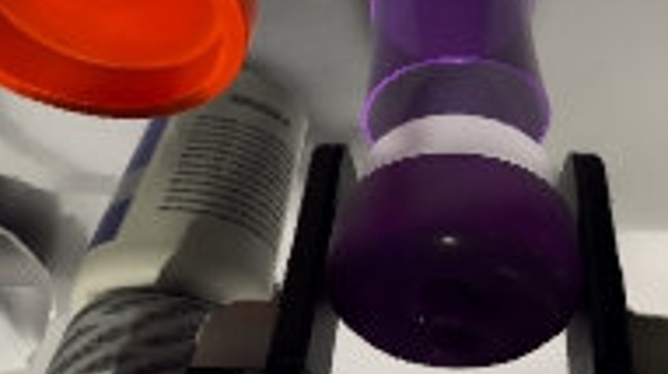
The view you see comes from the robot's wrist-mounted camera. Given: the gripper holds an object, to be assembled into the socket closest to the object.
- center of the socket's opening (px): [456, 123]
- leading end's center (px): [457, 182]
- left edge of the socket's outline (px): [367, 127]
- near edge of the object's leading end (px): [455, 114]
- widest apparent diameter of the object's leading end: 191 px
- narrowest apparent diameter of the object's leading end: 124 px
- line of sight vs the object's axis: 52 deg
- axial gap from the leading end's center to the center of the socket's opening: 15.7 mm
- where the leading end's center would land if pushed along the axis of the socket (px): [455, 123]
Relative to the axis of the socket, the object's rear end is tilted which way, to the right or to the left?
left
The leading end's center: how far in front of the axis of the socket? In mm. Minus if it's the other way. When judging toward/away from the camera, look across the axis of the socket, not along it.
0.1
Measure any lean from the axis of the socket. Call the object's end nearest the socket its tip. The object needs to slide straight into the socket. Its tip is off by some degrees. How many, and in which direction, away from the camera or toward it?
5 degrees, away from the camera.
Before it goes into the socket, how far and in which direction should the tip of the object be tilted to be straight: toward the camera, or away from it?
5° toward the camera
